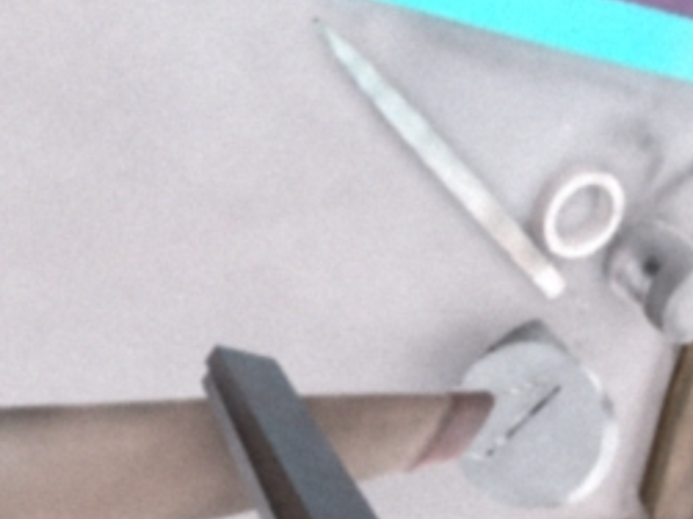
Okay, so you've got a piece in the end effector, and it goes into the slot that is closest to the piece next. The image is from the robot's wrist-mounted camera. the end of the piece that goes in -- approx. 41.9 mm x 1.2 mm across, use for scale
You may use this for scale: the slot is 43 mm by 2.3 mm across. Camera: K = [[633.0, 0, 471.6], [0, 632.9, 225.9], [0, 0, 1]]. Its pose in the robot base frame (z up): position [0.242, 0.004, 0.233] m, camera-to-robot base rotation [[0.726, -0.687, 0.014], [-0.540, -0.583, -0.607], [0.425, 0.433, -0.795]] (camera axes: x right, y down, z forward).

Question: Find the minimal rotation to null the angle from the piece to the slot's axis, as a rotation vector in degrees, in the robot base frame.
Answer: [-3, 3, -8]
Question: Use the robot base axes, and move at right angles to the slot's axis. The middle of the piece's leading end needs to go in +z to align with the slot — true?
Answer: No
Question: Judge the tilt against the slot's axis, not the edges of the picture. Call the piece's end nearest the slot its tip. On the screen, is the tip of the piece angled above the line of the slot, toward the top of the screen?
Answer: Yes
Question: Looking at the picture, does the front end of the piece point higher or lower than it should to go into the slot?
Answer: higher
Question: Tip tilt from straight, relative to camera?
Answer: 2° toward the camera.
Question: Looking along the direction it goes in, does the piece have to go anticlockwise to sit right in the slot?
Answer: No
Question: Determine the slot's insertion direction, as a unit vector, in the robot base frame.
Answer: [0.02, -0.92, -0.39]
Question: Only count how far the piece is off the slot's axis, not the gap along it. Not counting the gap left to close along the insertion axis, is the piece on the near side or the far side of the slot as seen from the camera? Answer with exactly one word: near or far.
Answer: near
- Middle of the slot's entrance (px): [523, 421]
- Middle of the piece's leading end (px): [518, 418]
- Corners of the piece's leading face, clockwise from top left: [546, 376], [548, 378], [489, 459], [488, 457]
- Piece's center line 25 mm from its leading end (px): [494, 421]
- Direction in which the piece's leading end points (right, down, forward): [0.42, 0.22, 0.88]
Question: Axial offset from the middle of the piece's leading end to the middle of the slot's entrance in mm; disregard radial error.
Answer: Unclear at this size: roughly 13 to 42 mm. A closer look would help.
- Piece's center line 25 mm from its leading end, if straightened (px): [499, 411]
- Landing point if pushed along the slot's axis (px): [531, 422]
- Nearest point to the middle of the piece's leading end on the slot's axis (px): [510, 417]
